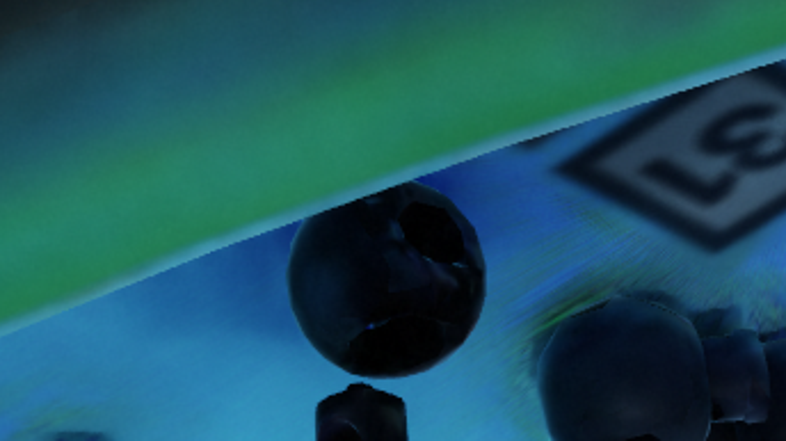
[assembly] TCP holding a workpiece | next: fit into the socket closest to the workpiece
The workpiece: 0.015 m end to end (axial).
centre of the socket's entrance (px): x=398, y=344
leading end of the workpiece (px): x=359, y=388
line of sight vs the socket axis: 60 degrees
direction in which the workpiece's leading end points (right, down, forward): [-0.04, -0.76, 0.64]
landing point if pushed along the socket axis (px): x=357, y=378

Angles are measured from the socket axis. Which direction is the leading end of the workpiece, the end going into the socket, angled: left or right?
right

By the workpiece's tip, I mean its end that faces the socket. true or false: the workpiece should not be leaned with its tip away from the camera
false

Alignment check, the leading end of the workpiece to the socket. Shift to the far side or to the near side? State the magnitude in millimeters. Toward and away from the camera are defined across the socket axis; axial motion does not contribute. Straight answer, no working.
near side, 4.6 mm

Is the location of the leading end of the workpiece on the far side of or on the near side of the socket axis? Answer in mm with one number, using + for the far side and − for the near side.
4.6

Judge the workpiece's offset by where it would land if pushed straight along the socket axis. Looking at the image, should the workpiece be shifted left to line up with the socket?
No

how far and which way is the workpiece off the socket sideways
4.2 mm left
